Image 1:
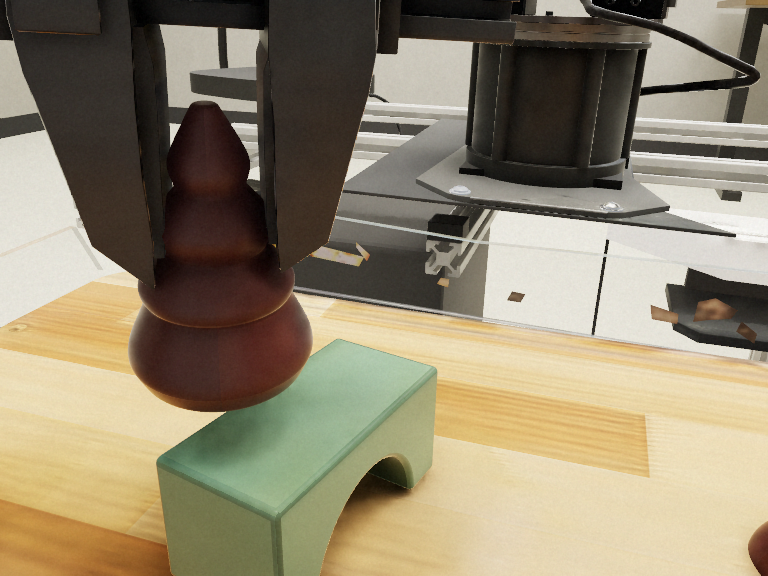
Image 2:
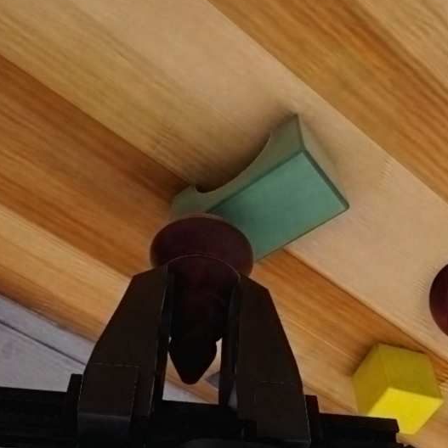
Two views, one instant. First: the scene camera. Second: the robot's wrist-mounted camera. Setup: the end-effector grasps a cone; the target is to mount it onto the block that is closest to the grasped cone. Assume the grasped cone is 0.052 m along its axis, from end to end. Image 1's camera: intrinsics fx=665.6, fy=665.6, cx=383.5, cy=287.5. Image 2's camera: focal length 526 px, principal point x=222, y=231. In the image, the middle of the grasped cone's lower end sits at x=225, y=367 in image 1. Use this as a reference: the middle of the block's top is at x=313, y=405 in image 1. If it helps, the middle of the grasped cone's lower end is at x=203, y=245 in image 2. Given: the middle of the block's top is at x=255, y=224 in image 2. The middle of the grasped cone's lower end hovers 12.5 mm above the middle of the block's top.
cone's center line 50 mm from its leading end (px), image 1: x=204, y=112
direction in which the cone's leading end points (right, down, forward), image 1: [-0.05, 0.87, 0.49]
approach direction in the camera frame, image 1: [-0.02, 0.92, 0.38]
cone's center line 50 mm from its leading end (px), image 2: x=190, y=376
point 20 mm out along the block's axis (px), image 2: x=256, y=259
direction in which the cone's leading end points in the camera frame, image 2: [0.04, -0.68, 0.73]
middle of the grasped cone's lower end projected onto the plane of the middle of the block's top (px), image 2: x=205, y=223
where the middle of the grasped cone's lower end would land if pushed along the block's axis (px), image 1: x=229, y=421

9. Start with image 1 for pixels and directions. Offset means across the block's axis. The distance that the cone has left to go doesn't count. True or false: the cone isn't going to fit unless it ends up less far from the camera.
False

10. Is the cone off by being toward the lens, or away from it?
Toward the lens, 3 mm.

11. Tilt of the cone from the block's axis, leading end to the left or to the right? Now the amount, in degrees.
left, 1 degree

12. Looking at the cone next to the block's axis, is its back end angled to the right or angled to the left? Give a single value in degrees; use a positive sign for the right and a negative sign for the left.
1

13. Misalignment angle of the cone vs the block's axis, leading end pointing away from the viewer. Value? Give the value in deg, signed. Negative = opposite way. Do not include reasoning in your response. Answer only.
7

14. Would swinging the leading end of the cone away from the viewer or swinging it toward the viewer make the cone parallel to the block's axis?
toward
